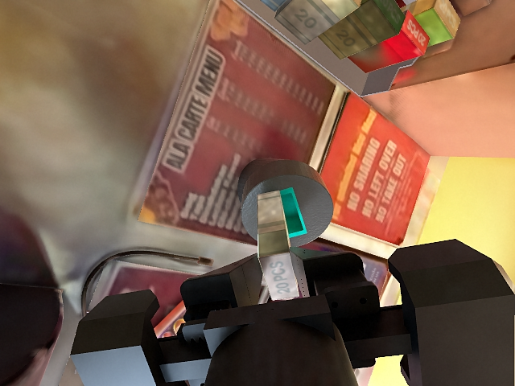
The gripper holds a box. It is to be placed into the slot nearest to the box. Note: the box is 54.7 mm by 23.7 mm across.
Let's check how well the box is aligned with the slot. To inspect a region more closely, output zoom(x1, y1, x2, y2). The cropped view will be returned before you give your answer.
zoom(180, 120, 370, 310)
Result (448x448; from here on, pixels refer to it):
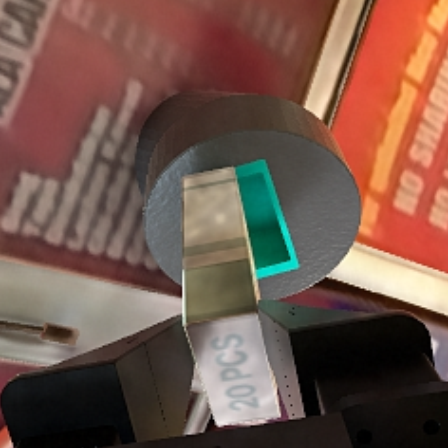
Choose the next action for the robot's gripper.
Twist the box 6.6° anticlockwise, as seen from its tail end. Shift the box 15 mm to the right and 14 mm further from the camera. Then push it straight in.
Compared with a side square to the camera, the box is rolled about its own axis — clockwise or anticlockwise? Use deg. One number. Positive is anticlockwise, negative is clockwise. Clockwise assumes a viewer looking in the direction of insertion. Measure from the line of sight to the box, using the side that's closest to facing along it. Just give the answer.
6.1
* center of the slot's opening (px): (251, 225)
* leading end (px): (219, 219)
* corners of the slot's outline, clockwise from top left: (208, 187), (262, 171), (291, 260), (242, 273)
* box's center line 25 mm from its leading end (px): (222, 255)
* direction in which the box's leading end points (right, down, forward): [-0.01, -0.54, 0.84]
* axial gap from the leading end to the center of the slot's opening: 11 mm
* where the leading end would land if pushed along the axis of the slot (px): (217, 206)
